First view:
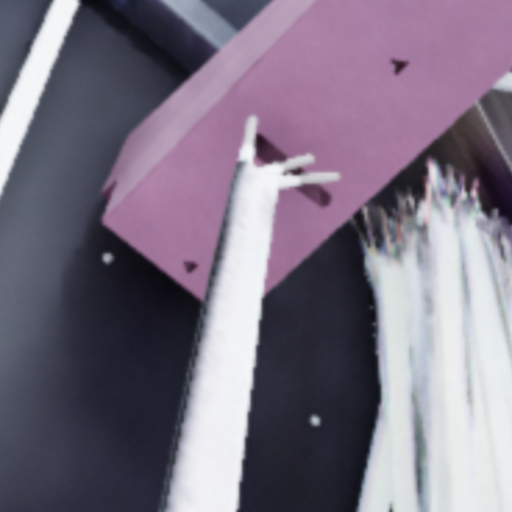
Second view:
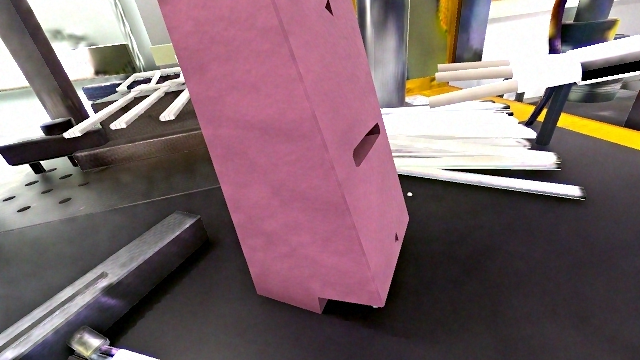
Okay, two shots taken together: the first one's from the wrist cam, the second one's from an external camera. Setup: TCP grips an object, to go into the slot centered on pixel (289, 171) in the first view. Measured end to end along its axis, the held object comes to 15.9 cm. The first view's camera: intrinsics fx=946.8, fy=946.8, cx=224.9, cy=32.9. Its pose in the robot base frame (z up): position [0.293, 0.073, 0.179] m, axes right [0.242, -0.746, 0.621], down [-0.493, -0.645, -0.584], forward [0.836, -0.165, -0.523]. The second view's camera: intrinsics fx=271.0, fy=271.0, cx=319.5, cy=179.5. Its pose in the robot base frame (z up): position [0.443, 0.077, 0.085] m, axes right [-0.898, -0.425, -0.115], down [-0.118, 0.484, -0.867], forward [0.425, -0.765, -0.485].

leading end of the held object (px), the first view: (294, 148)
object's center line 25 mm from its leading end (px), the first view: (290, 214)
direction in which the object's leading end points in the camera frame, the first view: [0.10, -0.36, 0.93]
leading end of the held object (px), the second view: (434, 84)
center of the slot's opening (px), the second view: (368, 142)
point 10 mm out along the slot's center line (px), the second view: (402, 135)
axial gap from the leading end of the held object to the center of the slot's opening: 21.3 mm
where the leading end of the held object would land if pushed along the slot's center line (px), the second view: (342, 108)
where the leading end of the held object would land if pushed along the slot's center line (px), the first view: (296, 106)
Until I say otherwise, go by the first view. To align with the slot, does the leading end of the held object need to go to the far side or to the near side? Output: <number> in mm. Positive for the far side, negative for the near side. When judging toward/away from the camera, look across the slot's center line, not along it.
16.5
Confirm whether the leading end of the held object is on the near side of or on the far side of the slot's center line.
near side
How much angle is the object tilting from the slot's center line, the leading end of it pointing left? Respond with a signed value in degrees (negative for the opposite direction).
-1.0
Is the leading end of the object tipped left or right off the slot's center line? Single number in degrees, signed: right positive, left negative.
1.0
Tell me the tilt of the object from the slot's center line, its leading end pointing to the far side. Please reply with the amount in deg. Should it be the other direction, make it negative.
-1.5
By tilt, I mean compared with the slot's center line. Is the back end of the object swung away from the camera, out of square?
Yes
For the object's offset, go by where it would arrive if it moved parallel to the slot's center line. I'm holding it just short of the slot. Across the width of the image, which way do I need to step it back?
To the left.
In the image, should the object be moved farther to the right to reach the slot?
No
